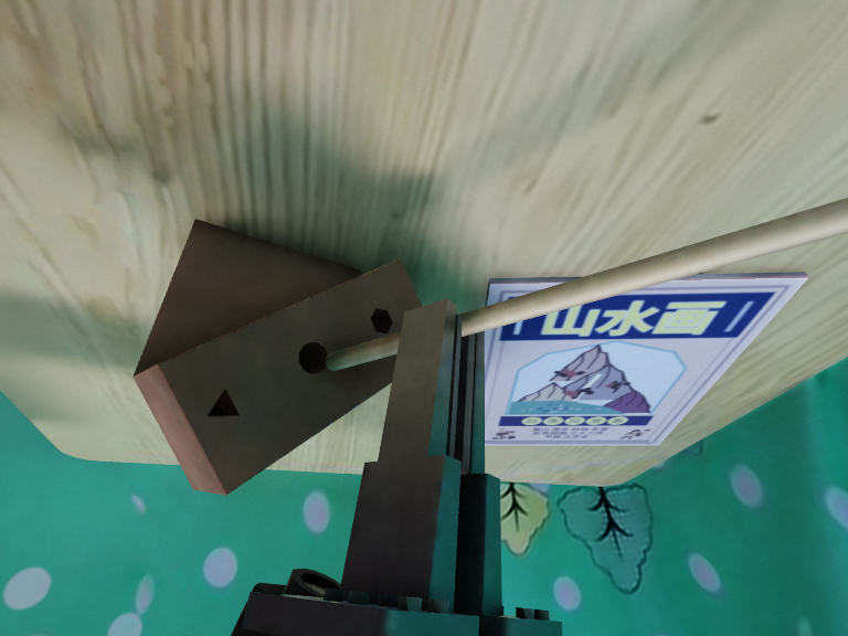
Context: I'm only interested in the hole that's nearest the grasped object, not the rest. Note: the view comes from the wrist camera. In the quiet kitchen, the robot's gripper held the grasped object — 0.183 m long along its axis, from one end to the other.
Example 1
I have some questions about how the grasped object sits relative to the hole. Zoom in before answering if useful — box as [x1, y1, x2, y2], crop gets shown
[270, 310, 410, 450]
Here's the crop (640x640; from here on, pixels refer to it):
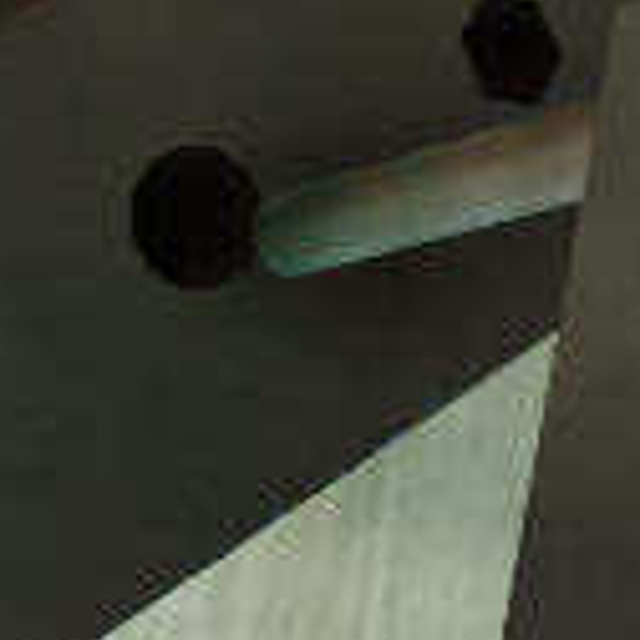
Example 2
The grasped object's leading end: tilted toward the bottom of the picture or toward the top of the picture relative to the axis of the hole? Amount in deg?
0°
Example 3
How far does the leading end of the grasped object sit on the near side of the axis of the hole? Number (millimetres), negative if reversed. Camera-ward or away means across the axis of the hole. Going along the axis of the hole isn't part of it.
-4
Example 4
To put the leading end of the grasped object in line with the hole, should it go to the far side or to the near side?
Near side
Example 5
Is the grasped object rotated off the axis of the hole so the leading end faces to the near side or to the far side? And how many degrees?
Near side, 13°
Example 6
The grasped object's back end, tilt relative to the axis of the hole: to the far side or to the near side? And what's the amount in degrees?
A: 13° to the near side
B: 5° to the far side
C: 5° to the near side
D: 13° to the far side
D
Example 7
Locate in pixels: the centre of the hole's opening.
[198, 217]
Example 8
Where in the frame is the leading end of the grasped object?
[278, 237]
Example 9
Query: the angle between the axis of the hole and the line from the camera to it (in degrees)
29°
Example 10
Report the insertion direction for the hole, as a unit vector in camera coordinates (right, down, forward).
[-0.65, 0.20, 0.73]
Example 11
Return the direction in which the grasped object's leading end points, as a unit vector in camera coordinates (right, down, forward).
[-0.79, 0.25, 0.56]
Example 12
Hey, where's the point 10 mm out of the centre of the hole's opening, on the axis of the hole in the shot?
[266, 197]
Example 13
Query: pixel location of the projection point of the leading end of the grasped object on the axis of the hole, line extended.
[222, 210]
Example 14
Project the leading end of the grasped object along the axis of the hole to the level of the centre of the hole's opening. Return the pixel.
[253, 243]
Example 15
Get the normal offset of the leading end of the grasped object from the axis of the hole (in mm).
5 mm
